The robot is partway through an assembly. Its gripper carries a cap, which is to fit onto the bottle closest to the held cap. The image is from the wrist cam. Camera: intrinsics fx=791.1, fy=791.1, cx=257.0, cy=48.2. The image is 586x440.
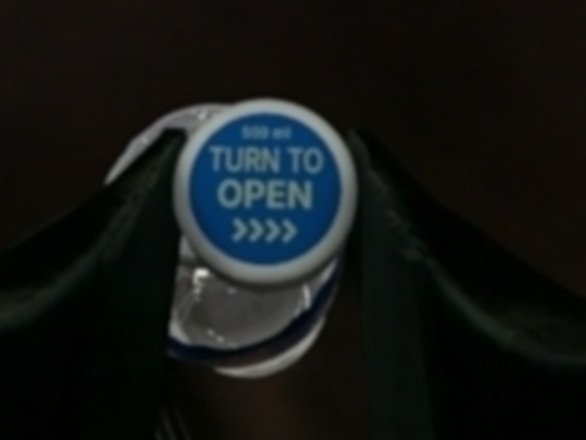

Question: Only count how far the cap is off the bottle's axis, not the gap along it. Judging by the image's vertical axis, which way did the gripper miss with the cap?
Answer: Down
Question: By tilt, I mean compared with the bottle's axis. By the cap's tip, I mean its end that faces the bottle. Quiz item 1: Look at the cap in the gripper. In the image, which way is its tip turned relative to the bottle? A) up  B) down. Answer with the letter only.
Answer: A
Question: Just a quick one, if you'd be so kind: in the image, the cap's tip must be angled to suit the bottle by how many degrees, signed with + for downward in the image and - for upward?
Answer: +3.3°
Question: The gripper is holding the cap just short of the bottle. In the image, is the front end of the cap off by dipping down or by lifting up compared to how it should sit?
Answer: up
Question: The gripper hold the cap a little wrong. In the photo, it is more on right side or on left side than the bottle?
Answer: Right side
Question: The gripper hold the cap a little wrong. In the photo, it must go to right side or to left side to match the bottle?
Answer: Left side
